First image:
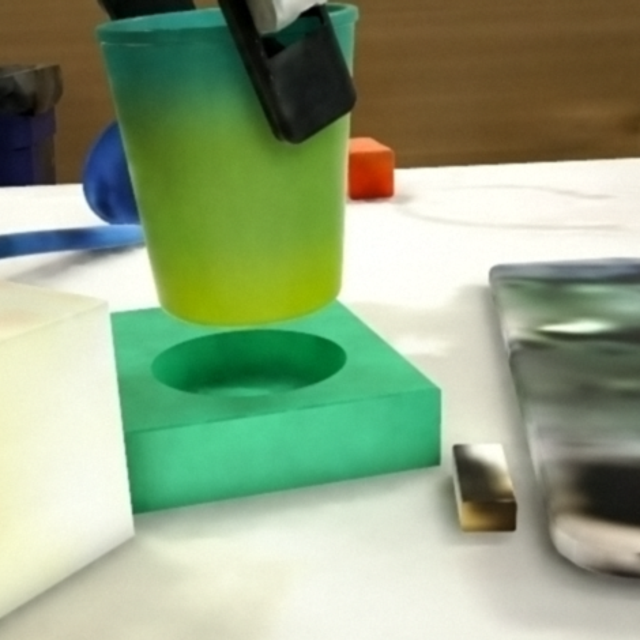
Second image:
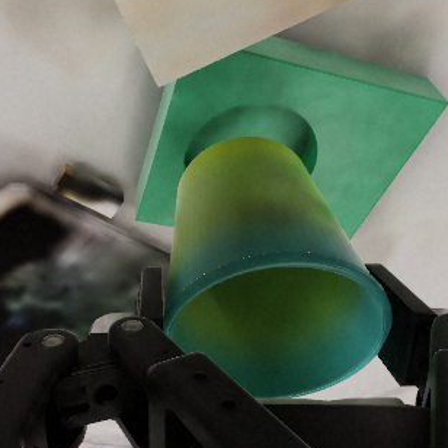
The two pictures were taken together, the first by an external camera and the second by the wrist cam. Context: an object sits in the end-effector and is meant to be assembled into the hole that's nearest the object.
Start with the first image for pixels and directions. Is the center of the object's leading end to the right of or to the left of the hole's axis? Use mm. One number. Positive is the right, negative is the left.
1.6
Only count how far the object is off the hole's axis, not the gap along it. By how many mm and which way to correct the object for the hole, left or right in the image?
1.6 mm left
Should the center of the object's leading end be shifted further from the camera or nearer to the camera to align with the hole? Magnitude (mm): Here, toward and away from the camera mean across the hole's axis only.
Further, 7.0 mm
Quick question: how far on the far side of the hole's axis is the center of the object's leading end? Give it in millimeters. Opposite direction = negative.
-7.0
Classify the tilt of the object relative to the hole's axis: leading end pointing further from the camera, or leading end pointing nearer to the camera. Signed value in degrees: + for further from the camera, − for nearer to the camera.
2.3
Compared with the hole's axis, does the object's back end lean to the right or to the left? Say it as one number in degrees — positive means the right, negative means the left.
-1.4
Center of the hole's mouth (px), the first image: [248, 360]
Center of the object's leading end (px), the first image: [250, 298]
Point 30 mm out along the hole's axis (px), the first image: [242, 260]
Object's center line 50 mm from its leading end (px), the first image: [235, 116]
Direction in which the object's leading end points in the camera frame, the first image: [0.07, 0.91, 0.40]
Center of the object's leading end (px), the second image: [241, 191]
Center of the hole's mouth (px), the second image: [249, 164]
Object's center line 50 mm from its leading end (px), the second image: [260, 280]
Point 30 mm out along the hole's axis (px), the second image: [262, 208]
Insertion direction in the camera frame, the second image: [-0.03, -0.71, 0.70]
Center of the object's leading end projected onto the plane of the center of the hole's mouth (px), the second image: [234, 161]
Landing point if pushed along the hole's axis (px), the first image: [254, 367]
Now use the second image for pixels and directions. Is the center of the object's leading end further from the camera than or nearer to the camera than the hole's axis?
Nearer
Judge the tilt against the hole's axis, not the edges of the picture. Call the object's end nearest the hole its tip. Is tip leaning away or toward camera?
away
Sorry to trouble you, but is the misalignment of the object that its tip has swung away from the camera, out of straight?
Yes
